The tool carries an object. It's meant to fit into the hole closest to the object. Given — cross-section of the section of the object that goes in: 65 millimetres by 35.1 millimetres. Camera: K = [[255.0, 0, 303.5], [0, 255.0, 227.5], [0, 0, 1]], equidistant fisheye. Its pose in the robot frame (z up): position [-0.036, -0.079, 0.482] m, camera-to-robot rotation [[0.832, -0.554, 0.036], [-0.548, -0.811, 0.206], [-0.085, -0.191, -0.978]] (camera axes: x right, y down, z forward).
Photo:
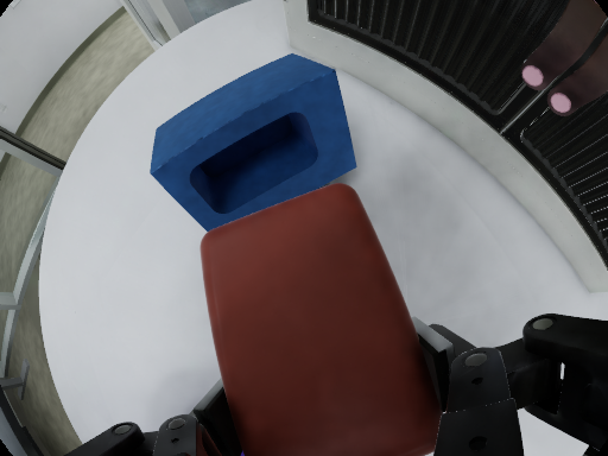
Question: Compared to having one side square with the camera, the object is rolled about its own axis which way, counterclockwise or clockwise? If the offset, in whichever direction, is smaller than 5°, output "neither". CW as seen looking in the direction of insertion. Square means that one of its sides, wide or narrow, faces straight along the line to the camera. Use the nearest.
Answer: Counterclockwise

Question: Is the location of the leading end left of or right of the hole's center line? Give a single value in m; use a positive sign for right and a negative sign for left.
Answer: -0.0025

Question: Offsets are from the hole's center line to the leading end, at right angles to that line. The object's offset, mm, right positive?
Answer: -2.5 mm

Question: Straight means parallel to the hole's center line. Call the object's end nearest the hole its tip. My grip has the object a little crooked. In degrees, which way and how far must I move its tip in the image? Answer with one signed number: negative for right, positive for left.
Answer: 11°

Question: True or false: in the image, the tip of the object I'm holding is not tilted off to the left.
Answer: True

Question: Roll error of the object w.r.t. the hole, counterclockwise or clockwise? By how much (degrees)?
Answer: Clockwise, 1°

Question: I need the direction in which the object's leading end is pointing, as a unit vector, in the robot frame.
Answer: [0.26, 0.93, -0.27]

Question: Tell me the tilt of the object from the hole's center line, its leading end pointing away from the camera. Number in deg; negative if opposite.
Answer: -10

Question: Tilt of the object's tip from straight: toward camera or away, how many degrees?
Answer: Toward, 10°

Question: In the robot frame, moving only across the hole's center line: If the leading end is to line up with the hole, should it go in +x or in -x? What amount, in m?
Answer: +x, 0.0027 m

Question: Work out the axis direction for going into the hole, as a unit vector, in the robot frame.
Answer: [0.06, 0.90, -0.43]

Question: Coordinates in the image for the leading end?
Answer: (279, 220)

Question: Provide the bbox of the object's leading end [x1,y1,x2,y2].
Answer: [202, 177, 346, 253]

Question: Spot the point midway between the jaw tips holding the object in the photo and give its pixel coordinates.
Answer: (327, 360)

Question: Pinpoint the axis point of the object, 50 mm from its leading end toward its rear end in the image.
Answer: (313, 339)

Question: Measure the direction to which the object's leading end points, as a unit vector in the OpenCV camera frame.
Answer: [-0.27, -0.84, 0.46]

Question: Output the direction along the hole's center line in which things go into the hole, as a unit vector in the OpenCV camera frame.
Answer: [-0.41, -0.68, 0.60]

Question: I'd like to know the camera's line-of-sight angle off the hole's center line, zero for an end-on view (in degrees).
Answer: 35°

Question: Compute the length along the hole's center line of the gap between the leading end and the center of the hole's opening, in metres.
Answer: 0.0398 m

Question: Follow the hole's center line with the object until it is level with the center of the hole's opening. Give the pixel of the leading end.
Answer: (253, 170)

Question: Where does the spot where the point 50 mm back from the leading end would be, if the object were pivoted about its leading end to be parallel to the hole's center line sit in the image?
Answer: (335, 326)
